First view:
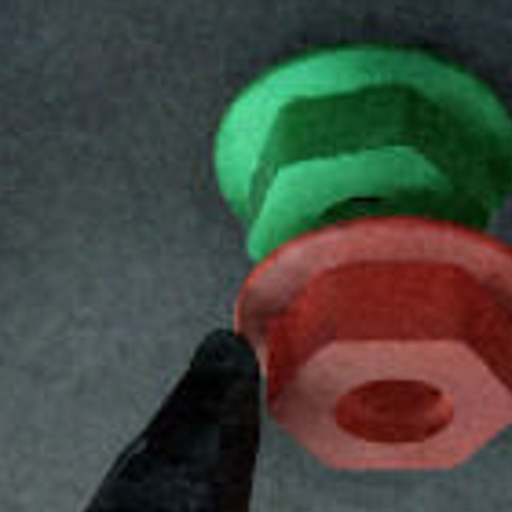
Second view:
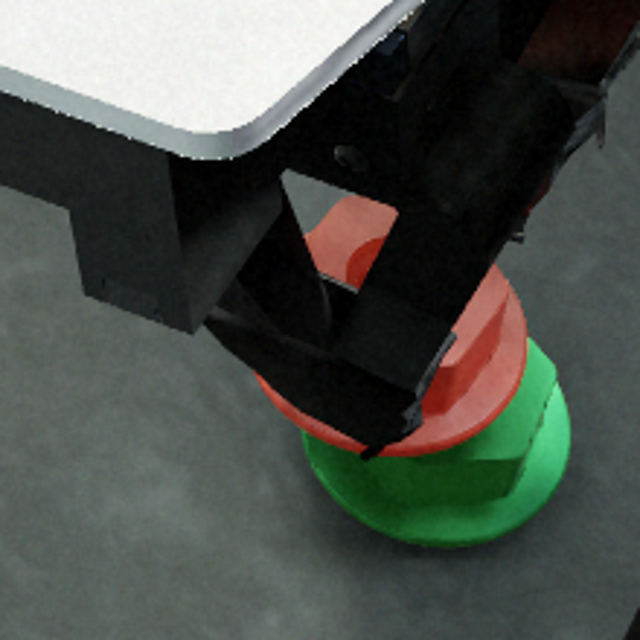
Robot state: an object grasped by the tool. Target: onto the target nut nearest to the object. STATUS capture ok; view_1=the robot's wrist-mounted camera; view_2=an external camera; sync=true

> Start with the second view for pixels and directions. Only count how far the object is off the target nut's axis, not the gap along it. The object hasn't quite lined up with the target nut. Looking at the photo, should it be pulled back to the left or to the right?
It should be pulled back to the right.
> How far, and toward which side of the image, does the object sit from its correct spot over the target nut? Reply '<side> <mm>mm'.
left 9.0mm
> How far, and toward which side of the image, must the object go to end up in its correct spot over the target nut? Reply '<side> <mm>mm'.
right 9.0mm
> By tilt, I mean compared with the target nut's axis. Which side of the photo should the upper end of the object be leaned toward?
The right.
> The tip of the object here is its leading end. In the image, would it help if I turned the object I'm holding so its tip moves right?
No
